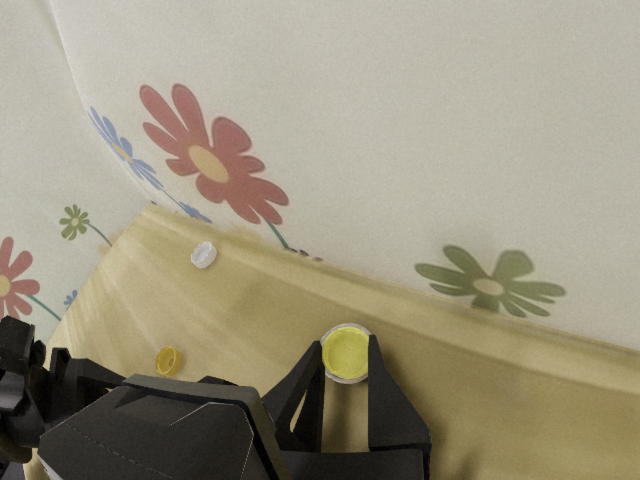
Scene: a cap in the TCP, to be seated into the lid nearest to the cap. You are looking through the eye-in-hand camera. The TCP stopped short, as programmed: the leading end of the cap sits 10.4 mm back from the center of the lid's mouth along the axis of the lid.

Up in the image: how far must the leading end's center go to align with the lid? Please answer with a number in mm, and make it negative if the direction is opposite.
7
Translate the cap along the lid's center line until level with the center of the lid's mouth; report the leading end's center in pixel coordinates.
[354, 359]
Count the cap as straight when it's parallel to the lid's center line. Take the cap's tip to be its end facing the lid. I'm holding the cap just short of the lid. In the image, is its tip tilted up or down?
Up
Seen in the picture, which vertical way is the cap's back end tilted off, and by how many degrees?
Down, 6°
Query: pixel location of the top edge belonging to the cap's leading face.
[348, 331]
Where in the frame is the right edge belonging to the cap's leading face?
[375, 351]
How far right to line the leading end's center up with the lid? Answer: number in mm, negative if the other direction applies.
-6
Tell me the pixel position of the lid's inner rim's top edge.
[344, 324]
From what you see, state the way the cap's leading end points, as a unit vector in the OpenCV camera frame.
[0.29, 0.55, 0.78]
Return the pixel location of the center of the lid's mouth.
[345, 351]
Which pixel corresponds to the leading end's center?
[350, 355]
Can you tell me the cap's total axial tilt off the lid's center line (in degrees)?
8 degrees
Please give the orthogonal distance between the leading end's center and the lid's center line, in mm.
9 mm
